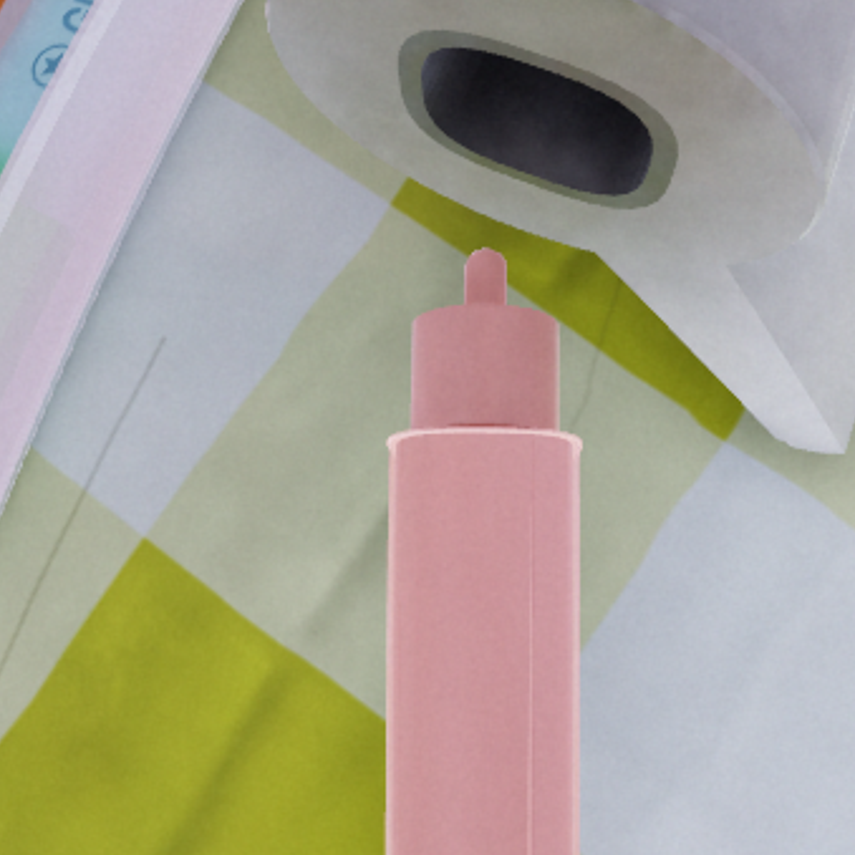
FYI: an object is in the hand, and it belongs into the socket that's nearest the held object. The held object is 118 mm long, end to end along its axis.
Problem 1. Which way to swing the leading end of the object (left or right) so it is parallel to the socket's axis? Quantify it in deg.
20° right
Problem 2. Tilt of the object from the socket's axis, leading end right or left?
left
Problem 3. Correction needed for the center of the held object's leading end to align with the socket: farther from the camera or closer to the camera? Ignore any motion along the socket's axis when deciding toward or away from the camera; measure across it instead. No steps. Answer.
closer
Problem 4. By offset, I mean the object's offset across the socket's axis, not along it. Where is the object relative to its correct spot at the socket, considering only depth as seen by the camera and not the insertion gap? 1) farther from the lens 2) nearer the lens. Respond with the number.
1
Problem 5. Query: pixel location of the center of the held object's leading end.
(486, 249)
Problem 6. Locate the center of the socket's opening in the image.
(534, 125)
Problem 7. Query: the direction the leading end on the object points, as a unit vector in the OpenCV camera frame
[0.00, -0.98, 0.20]
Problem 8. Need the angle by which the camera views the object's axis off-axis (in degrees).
69
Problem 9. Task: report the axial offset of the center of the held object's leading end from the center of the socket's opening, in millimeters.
11
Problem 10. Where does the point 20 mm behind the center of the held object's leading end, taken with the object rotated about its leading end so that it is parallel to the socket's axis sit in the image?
(390, 483)
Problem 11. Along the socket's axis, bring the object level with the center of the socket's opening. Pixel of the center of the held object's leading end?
(535, 131)
